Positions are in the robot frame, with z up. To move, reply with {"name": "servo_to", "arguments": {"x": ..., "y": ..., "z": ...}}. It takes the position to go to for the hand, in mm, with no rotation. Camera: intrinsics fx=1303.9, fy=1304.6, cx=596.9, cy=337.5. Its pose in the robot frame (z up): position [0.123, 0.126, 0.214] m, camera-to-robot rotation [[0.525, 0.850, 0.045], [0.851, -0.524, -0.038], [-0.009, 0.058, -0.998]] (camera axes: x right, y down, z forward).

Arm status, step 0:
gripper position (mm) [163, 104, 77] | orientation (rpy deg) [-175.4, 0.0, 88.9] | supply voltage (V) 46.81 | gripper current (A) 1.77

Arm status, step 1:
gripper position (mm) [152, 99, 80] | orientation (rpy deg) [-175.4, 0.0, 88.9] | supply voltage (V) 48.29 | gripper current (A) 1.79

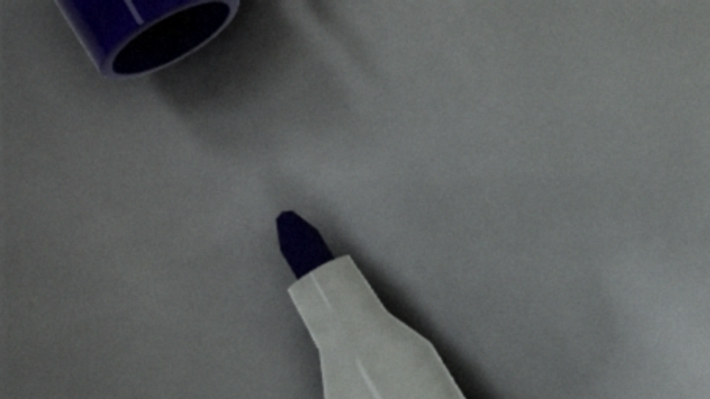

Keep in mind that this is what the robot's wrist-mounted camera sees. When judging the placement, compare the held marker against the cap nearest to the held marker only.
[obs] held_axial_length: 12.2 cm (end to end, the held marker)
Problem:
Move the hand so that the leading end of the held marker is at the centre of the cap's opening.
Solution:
{"name": "servo_to", "arguments": {"x": 132, "y": 99, "z": 82}}
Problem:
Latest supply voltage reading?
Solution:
48.29 V
